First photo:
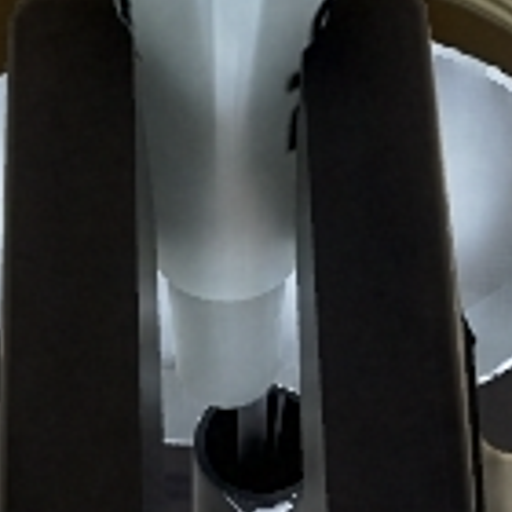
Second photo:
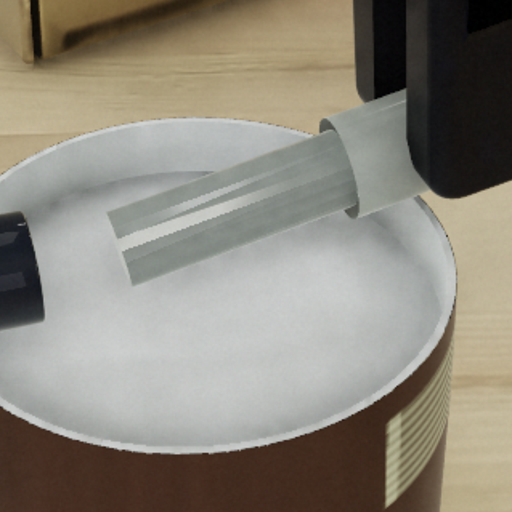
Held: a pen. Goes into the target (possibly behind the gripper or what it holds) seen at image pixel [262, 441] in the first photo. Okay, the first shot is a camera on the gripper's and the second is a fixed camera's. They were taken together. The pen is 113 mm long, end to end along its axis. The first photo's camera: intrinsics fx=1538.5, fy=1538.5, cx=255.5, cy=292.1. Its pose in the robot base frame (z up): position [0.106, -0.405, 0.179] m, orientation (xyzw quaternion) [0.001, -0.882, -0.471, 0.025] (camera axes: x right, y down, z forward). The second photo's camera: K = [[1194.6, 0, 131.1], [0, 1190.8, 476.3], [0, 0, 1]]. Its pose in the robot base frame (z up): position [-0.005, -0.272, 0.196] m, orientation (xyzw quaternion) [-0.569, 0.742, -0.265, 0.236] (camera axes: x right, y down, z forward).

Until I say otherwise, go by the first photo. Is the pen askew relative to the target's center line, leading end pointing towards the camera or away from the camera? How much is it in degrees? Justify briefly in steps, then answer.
If it were straight, the pen would be seen about 31° from end-on
It's seen about 21° from end-on
Its back end leans 31 - 21 = 10° towards the camera, so its leading end points away from the camera
Answer: Away, 10 deg
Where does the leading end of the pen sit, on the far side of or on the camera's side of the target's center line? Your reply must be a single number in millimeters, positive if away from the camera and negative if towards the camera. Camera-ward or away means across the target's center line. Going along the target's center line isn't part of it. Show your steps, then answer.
The first photo: leading end at (227, 358), target at (262, 441)
The second photo: leading end at (118, 250), target at (33, 266)
Let g be the gap along the axis, d the offset away from the first photo's camera, and s the offset to the right in the first photo
s ≈ -3.3 mm
In the first photo it looks 6.8 mm out along the axis: 0.47 g + 0.88 d + 0.02 s = 6.8
In the second photo it looks 9.9 mm out along the axis: 1.0 g - 0.04 d + 0.07 s = 9.9
Solving: g = 10.2 mm, d = 2.3 mm
Answer: +2.3
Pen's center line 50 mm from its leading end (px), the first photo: (224, 39)
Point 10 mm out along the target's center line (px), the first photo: (265, 385)
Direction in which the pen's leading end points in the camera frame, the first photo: [-0.01, 0.39, 0.92]
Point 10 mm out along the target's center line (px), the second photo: (122, 249)
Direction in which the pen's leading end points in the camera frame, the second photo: [-0.94, 0.35, 0.00]
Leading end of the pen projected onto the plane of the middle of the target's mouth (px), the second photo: (30, 267)
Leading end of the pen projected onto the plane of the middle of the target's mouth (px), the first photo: (226, 416)
